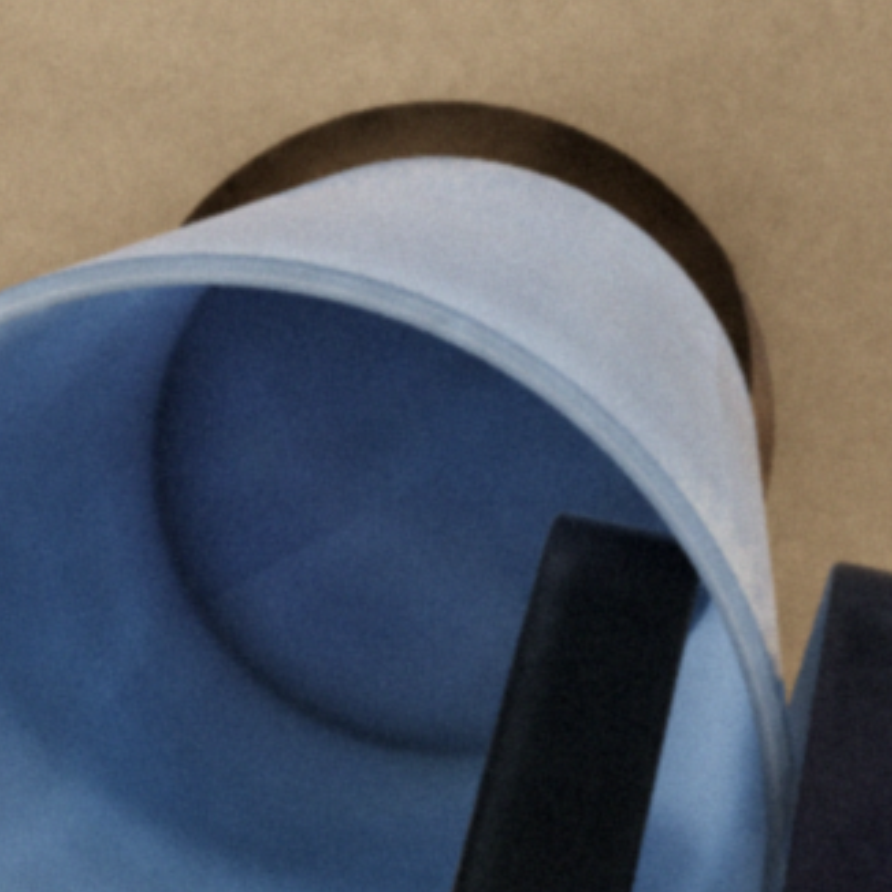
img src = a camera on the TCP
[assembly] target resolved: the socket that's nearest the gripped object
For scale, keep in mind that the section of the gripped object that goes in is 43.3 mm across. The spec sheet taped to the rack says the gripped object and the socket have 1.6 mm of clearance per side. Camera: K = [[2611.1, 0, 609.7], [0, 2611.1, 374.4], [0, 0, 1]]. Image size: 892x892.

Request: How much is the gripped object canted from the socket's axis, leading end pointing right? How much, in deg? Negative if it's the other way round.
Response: +8

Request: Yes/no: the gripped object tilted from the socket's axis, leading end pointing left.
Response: No

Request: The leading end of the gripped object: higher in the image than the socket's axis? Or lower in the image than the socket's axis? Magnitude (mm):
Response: Lower, 0.1 mm

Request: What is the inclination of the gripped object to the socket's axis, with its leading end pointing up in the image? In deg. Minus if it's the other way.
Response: -1

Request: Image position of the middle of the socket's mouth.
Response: (445, 430)

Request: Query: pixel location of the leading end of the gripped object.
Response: (448, 463)

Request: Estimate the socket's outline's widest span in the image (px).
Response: 663 px

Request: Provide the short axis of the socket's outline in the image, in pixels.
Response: 638 px

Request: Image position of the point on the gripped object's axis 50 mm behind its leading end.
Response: (295, 702)

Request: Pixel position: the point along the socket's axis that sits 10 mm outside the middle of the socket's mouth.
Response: (442, 466)

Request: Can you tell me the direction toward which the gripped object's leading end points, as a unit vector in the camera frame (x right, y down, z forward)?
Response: [0.09, -0.20, 0.98]

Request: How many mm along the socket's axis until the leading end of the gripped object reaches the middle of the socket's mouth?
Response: Hard to tell from nearly end-on: probably 7 to 26 mm. A side view would settle it.

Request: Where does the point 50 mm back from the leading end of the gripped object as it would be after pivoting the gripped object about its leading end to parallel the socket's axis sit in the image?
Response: (432, 720)

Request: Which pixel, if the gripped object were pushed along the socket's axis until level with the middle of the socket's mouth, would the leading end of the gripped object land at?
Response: (450, 432)
